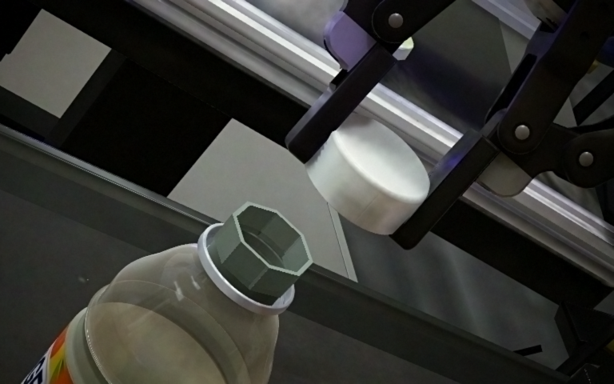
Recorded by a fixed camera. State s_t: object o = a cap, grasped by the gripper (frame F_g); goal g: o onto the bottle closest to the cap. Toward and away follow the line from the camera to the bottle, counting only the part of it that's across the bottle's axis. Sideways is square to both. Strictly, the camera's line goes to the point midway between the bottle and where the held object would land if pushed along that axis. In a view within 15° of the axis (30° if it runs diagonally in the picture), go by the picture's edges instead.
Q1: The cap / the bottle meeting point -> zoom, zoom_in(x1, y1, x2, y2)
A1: zoom_in(190, 74, 500, 384)
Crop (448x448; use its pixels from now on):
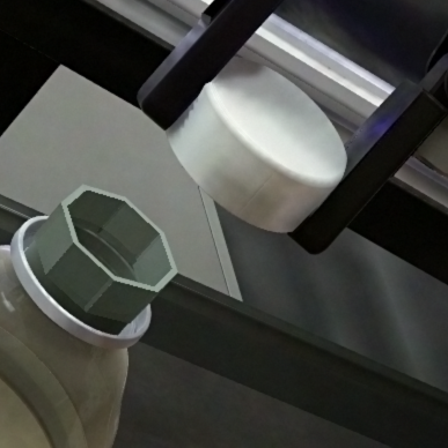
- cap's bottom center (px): [236, 166]
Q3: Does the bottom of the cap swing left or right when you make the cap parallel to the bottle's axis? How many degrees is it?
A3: left, 1°
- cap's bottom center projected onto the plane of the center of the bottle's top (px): [130, 280]
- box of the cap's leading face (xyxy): [163, 101, 307, 233]
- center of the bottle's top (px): [121, 237]
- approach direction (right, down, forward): [-0.59, 0.65, 0.48]
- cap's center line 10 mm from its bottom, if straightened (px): [268, 132]
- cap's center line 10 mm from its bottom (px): [267, 131]
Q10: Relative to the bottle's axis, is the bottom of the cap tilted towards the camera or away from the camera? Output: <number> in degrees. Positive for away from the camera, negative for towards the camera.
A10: -1
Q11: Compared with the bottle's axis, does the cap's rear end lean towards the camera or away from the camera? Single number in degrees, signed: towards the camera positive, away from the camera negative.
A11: -1
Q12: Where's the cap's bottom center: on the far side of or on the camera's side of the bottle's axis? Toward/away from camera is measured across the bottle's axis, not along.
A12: camera's side
